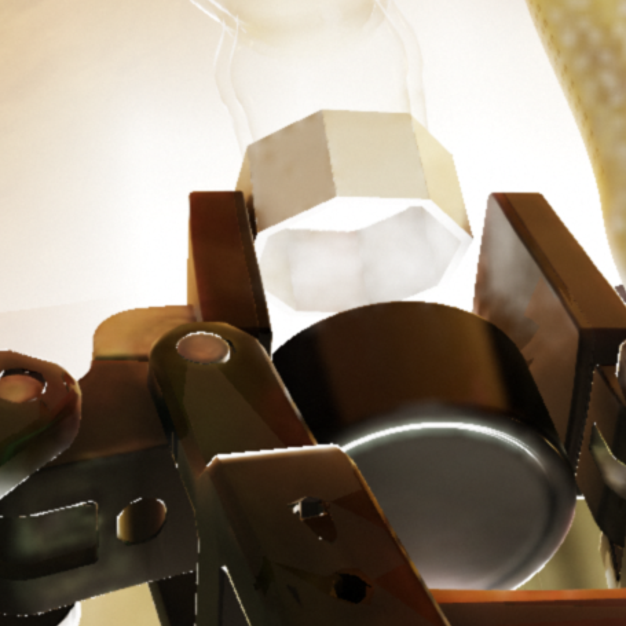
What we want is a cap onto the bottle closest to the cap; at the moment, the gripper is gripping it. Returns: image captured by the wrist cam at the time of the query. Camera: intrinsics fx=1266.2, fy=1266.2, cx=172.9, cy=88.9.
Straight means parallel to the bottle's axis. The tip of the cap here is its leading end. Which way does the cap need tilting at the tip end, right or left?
Right
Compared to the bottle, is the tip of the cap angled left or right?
Left.
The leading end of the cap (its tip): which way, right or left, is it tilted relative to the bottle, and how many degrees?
Left, 3°
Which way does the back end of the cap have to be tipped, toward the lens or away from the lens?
Away from the lens
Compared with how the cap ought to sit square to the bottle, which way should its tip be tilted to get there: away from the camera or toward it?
Toward it
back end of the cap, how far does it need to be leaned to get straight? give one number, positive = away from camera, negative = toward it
+17°
